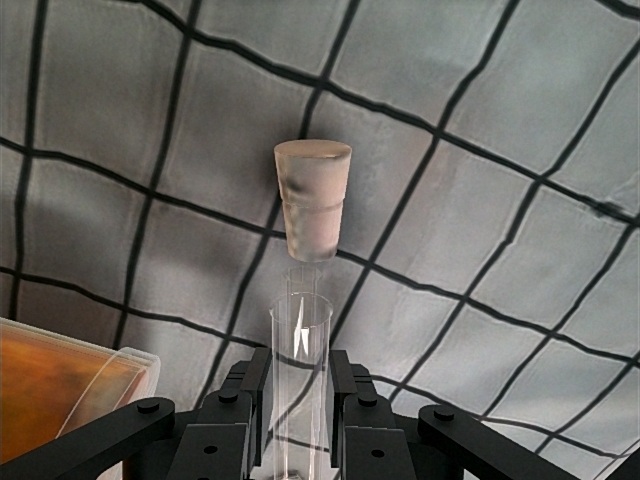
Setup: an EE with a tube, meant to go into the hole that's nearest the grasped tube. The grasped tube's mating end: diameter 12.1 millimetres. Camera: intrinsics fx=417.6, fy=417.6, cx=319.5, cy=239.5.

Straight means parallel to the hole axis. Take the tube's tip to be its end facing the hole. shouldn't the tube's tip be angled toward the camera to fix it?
yes
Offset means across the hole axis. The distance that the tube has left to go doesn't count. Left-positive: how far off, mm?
3.3 mm
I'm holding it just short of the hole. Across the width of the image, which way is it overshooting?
To the left.
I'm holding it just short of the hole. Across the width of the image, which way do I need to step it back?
To the right.
